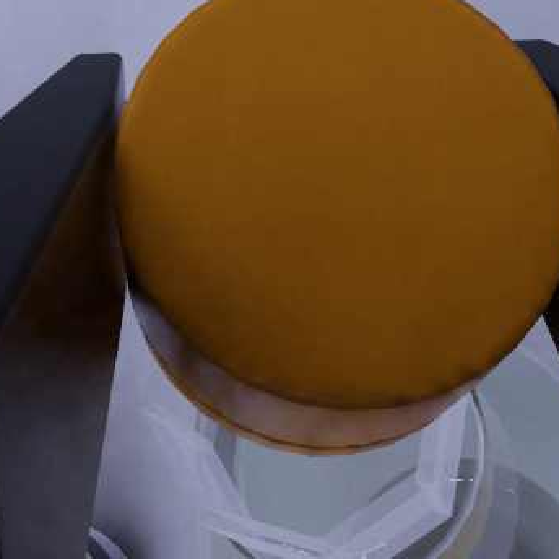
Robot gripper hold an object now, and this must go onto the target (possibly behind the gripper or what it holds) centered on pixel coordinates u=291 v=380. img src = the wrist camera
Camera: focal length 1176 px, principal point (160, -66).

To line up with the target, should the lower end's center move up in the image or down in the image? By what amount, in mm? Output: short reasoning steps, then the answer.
Lower end at (314, 253), target at (291, 380)
Gap along the axis ≈ 5.1 mm
Pushed straight on, it lands at (323, 270)
Its miss has a component of 107.2 px up in the image
Scale that way ≈ 11.12 px/mm
Offset = 107.2 / 11.12 = 9.6 mm
So: down, 9.6 mm

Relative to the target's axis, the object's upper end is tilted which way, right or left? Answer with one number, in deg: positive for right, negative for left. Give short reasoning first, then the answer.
Lower end at (314, 253)
20 mm back along its center line: (336, 188)
If it were straight, that would be at (269, 174)
The difference has a component of 63.9 px right
At about 13.1 px/mm, that's 63.9 / 13.1 = 4.9 mm
Its upper end leans asin(4.9 / 20) = 14° that way, so its lower end points left
So: 14

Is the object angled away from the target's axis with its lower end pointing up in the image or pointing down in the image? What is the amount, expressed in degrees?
up, 4°
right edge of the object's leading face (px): (504, 248)
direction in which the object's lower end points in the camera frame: [0.03, 0.48, 0.88]
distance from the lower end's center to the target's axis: 10.3 mm
